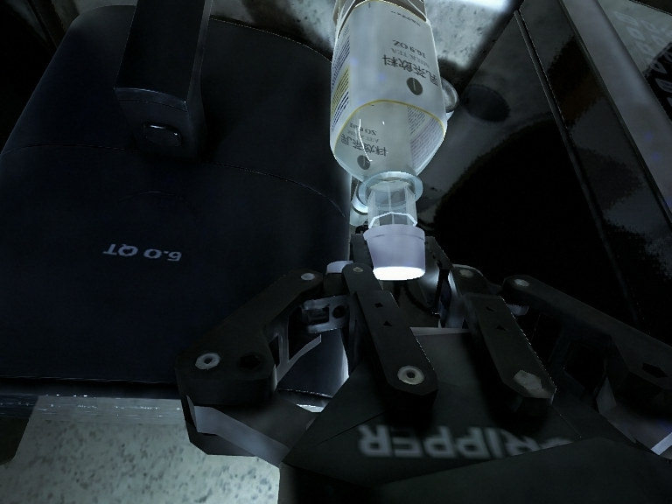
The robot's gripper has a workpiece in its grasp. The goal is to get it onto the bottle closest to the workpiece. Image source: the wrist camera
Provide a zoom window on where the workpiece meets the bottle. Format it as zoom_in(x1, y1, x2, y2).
zoom_in(350, 160, 450, 260)
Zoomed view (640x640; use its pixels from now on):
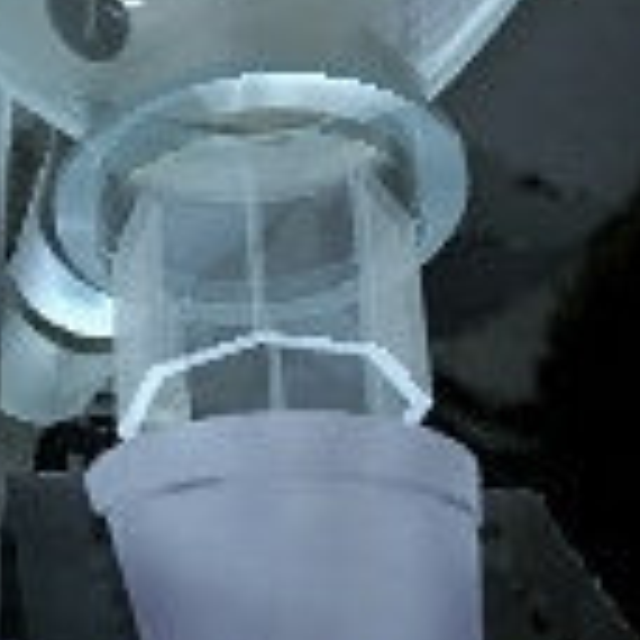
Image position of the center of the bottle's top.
[272, 418]
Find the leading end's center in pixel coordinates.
[278, 477]
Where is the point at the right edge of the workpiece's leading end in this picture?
[478, 470]
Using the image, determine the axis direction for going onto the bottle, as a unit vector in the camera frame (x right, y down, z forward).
[0.02, -0.89, 0.45]
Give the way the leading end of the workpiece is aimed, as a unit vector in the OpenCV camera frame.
[0.02, -0.96, 0.27]
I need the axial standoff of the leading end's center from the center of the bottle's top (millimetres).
5.4
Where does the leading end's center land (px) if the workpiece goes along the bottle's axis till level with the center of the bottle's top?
[274, 415]
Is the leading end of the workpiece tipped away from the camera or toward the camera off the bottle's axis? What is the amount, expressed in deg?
11° toward
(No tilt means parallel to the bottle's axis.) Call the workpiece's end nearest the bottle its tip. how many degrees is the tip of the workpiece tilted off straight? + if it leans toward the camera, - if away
+11°
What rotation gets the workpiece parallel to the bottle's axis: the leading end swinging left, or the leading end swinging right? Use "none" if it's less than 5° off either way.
none
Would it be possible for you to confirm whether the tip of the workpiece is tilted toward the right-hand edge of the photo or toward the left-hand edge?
It is tilted toward the right-hand edge.
